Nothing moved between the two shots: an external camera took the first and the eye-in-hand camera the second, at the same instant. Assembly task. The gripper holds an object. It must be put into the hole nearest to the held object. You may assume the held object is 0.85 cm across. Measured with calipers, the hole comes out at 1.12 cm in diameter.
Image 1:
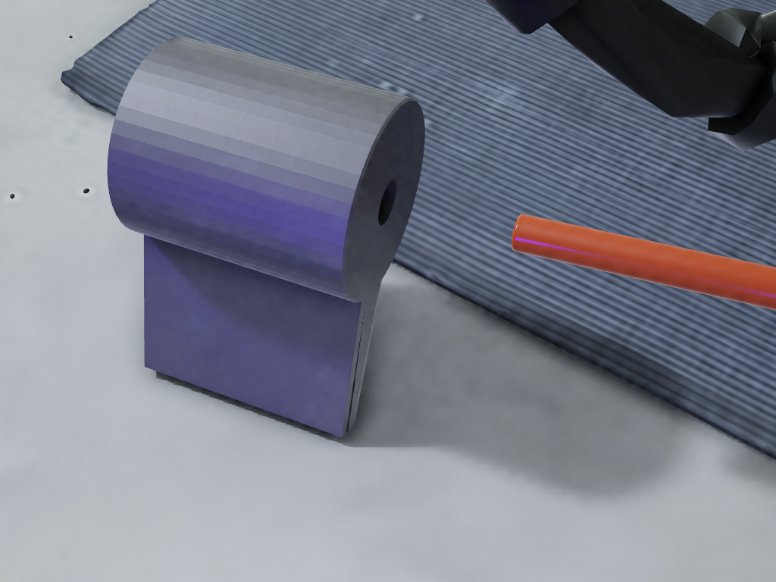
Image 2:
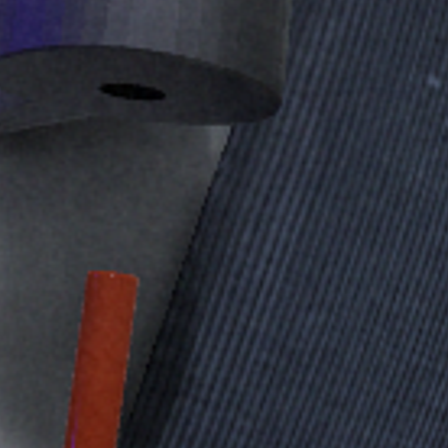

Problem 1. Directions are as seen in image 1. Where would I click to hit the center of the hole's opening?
[387, 202]

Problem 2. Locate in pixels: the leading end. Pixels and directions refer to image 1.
[517, 232]

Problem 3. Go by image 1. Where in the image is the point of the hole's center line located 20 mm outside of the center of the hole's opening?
[468, 226]

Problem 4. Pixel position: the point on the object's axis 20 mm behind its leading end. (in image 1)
[605, 251]

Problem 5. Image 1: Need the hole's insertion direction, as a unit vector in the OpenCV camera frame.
[-0.92, -0.29, 0.24]

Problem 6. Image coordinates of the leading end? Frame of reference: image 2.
[112, 275]

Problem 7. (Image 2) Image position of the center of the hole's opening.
[132, 92]

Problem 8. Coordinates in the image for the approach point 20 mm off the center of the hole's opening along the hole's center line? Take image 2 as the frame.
[118, 207]

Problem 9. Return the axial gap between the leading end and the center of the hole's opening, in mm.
31.4

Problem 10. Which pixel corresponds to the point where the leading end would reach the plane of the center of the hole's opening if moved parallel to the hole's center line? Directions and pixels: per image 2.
[135, 89]

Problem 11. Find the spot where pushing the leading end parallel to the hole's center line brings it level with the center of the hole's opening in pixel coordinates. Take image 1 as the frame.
[387, 194]

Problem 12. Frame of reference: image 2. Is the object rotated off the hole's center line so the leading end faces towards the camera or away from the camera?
away

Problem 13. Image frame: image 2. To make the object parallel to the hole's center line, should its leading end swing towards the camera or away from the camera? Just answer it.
towards

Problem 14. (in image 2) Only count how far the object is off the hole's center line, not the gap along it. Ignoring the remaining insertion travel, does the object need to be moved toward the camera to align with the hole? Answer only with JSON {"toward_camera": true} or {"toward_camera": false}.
{"toward_camera": false}

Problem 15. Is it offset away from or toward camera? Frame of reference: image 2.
Toward
